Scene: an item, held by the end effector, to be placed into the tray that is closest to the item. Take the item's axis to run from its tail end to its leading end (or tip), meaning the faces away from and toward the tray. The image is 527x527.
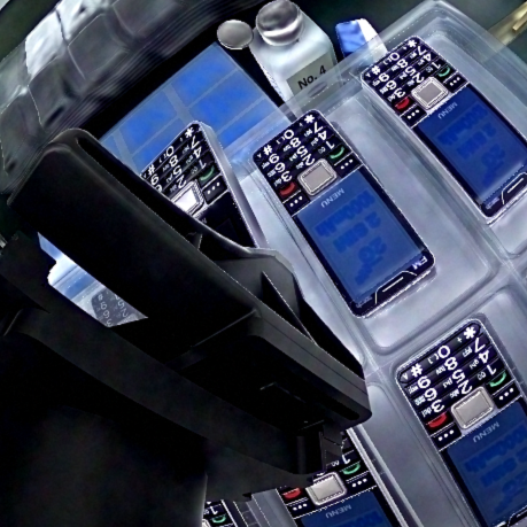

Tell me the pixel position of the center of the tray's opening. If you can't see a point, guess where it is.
(239, 292)

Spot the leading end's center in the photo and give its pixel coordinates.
(217, 240)

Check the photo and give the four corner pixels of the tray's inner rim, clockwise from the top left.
(140, 231), (239, 156), (373, 367), (238, 437)

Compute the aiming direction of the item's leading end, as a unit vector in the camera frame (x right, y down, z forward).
[0.62, 0.24, 0.75]

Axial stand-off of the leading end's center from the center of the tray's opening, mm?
31.3 mm

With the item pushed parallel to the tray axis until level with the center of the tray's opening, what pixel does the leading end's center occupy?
(242, 251)

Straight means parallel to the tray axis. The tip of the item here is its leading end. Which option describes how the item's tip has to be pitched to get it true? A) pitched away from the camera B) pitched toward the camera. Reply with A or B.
A

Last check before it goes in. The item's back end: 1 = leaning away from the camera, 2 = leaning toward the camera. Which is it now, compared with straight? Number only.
1

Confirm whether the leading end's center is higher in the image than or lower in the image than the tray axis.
higher

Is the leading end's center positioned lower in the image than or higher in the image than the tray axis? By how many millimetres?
22.2 mm higher

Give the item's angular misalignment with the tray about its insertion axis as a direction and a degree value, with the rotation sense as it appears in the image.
clockwise 4 deg

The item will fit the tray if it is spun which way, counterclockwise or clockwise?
counterclockwise

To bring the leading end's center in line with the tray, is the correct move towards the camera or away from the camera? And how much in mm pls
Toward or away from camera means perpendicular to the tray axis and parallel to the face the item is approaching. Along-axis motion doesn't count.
6.5 mm towards

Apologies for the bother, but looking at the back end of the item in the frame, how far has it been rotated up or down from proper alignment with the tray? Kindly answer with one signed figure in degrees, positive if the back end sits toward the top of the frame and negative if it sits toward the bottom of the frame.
-6°
